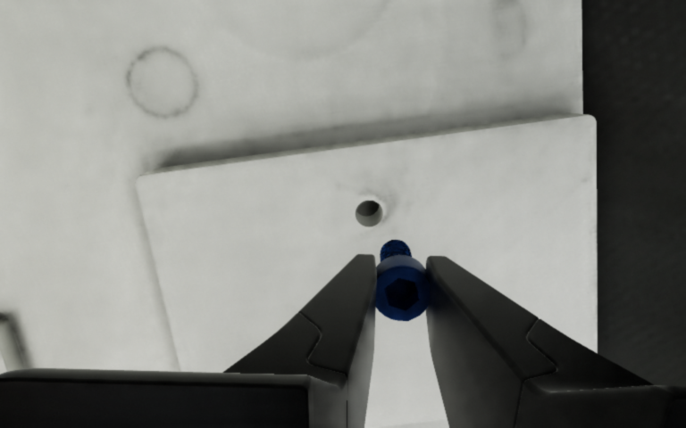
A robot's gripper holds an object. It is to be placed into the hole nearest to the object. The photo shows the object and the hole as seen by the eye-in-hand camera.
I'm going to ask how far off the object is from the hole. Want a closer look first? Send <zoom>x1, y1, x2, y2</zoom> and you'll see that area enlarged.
<zoom>300, 170, 450, 320</zoom>
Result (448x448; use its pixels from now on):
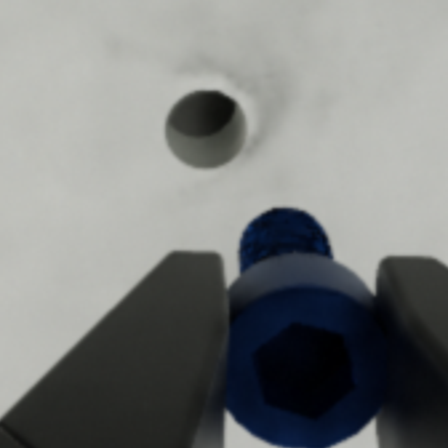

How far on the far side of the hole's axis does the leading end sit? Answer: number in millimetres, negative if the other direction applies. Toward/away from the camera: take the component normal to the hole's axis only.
4.0

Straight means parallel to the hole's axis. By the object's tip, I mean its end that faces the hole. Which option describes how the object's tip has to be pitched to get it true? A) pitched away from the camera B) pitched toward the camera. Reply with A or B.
B
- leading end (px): (283, 249)
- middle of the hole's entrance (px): (206, 129)
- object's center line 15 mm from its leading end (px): (293, 307)
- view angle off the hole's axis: 14.7°
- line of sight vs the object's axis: 18.1°
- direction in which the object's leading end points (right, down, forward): [0.05, -0.23, 0.97]
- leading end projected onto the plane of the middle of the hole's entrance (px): (249, 152)
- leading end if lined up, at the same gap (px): (229, 221)
